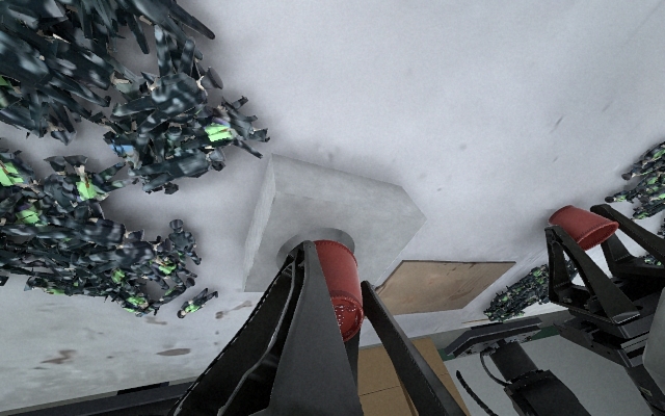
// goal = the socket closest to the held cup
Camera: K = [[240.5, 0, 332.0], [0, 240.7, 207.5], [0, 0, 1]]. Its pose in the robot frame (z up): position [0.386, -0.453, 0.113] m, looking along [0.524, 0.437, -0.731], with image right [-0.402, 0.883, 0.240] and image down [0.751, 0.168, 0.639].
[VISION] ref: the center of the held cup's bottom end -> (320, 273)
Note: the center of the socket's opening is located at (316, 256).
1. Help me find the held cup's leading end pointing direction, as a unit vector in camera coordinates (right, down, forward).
[-0.21, -0.34, 0.92]
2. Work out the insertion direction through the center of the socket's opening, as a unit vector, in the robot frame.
[0.00, 0.00, -1.00]
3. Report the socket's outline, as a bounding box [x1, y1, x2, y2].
[276, 227, 354, 279]
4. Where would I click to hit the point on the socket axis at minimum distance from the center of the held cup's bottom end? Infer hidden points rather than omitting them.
(320, 272)
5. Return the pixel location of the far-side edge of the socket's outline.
(322, 277)
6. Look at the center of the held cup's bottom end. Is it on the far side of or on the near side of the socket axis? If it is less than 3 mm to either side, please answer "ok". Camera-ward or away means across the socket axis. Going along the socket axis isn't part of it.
ok
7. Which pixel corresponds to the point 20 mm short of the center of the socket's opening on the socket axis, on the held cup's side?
(325, 289)
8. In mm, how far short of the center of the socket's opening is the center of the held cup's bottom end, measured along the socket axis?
11 mm
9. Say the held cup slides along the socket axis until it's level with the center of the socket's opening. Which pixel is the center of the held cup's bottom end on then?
(316, 257)
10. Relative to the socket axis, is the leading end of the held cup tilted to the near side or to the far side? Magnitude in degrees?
20 deg to the far side
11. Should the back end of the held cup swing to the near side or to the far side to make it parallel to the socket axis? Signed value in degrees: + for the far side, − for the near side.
20
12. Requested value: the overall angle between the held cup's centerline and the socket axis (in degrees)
20
